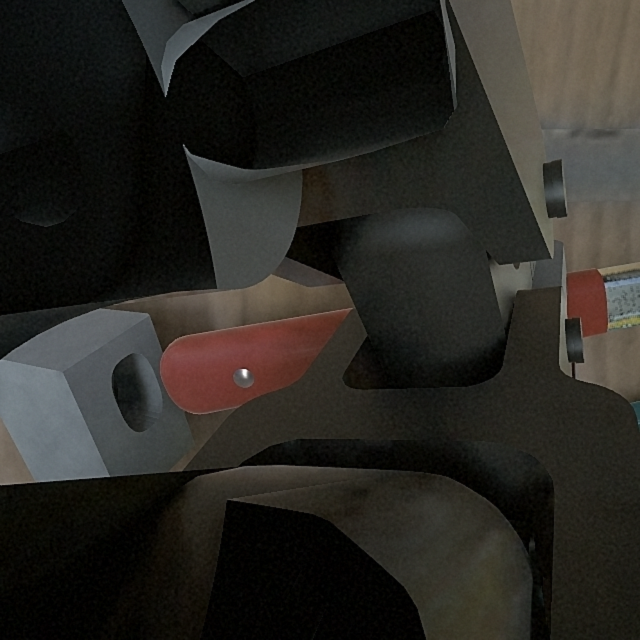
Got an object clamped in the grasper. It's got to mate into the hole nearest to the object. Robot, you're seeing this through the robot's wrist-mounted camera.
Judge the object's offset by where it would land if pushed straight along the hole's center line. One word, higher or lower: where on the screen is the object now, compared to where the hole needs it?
higher
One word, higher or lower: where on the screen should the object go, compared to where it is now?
lower
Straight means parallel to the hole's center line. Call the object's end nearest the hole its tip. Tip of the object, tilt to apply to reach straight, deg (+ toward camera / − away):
-14.1°
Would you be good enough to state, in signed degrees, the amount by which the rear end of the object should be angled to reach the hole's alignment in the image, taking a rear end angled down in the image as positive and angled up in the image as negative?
+18.9°
